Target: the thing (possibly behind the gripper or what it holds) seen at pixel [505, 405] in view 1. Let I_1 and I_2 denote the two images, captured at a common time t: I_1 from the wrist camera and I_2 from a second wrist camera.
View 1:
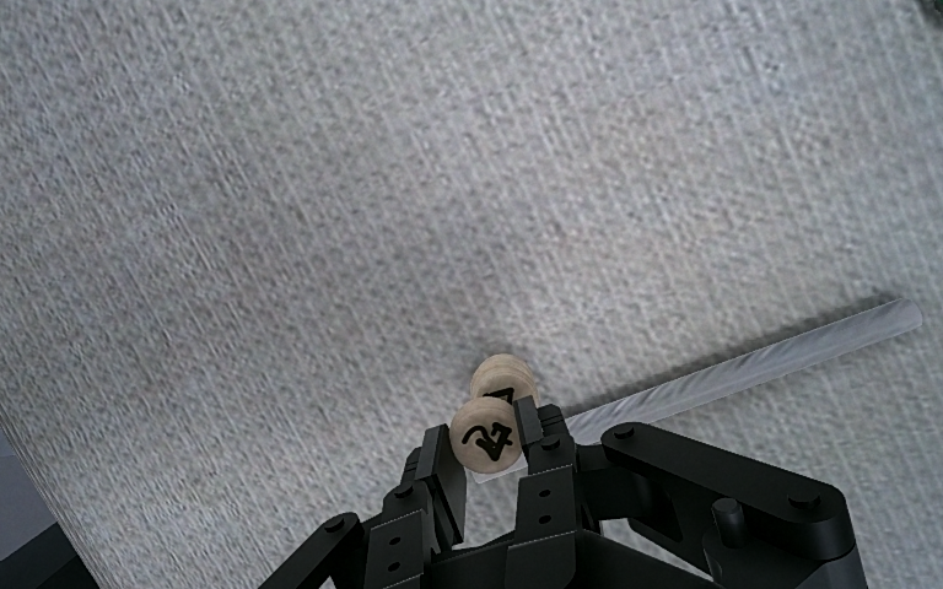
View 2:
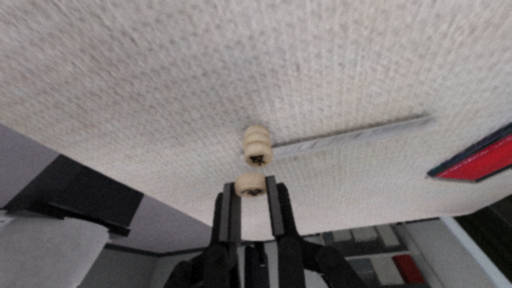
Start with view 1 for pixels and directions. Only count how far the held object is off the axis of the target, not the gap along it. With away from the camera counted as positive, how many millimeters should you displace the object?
-2.2 mm

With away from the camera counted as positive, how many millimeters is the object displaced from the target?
2.2 mm

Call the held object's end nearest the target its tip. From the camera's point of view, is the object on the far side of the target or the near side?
The far side

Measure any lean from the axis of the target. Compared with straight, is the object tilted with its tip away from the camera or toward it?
It's tilted with its tip toward the camera.

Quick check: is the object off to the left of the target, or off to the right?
It's off to the left.

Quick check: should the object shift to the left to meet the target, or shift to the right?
It should shift to the right.
